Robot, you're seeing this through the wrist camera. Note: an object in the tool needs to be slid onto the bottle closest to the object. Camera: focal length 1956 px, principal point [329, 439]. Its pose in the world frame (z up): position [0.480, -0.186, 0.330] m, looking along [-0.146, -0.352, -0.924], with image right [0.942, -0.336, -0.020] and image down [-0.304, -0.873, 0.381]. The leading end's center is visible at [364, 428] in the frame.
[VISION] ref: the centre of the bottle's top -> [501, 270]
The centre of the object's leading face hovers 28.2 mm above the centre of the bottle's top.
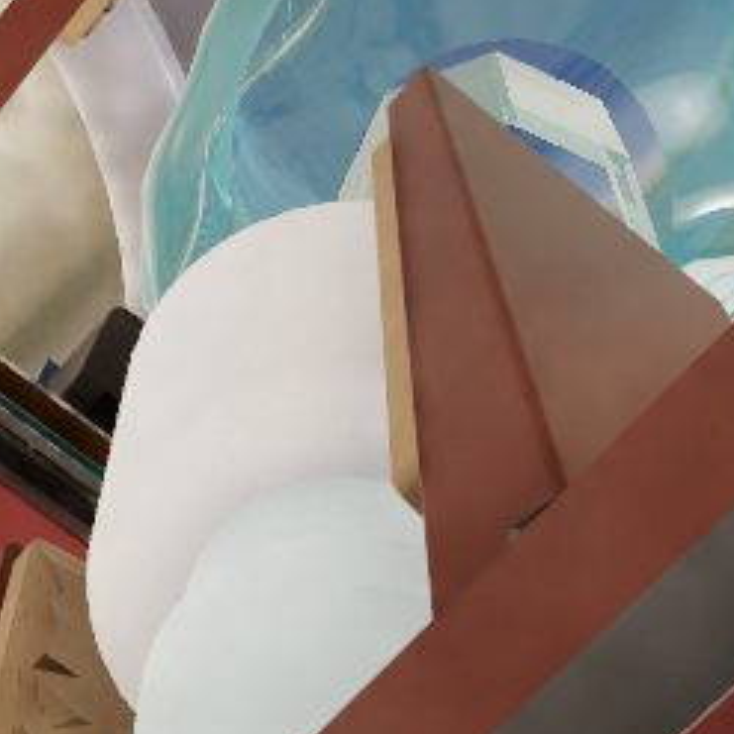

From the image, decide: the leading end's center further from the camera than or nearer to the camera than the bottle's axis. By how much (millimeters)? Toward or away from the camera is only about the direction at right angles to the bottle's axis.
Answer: 0.7 mm further
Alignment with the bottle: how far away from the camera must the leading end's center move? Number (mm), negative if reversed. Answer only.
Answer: -0.7
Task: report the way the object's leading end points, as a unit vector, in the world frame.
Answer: [0.03, 0.09, -1.00]
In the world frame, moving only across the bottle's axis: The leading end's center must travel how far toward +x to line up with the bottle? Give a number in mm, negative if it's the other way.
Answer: 10.4
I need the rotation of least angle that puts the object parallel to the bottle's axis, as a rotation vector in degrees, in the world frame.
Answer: [-5, 1, 0]
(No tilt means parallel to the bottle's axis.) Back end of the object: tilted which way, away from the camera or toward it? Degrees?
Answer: Away from the camera, 5°
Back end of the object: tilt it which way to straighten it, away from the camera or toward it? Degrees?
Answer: Toward the camera, 5°
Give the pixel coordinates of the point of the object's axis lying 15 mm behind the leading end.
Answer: [364, 548]
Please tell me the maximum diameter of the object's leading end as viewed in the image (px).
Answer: 482
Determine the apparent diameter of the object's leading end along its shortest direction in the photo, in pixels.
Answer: 428
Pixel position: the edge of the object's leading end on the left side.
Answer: [125, 450]
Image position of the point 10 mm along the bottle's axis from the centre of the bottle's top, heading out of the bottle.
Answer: [509, 311]
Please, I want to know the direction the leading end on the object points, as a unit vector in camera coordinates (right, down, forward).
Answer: [0.01, -0.47, 0.88]
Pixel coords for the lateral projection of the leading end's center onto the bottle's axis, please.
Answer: [528, 403]
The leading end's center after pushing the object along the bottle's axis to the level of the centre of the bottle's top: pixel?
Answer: [365, 291]
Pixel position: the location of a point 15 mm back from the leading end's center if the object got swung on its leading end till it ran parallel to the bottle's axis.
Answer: [362, 526]
